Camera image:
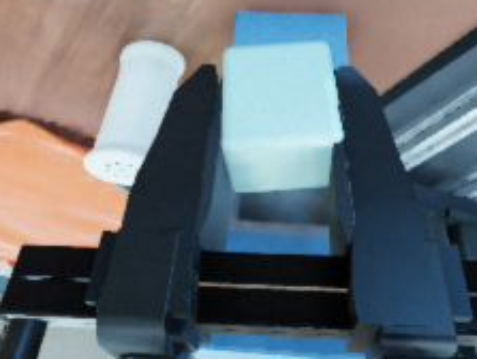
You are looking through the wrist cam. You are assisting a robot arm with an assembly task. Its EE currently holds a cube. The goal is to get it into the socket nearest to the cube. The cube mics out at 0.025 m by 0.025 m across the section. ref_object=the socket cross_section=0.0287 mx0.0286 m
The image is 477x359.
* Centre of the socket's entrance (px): [285, 170]
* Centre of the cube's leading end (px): [282, 139]
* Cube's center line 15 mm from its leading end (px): [280, 110]
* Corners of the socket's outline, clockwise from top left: [242, 123], [331, 127], [334, 226], [231, 220]
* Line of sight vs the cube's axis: 24°
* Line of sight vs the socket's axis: 22°
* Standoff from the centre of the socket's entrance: 29.7 mm
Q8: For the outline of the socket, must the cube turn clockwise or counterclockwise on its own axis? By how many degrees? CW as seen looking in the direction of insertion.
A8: 7° clockwise
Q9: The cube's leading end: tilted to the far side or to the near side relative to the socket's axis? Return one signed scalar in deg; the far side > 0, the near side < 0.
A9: 1
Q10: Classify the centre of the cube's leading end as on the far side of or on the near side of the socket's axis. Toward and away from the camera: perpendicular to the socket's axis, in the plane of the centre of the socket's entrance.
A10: Near side
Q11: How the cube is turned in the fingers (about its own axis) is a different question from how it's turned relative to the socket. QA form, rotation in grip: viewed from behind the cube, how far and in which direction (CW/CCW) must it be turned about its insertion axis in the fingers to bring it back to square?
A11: 5° CW
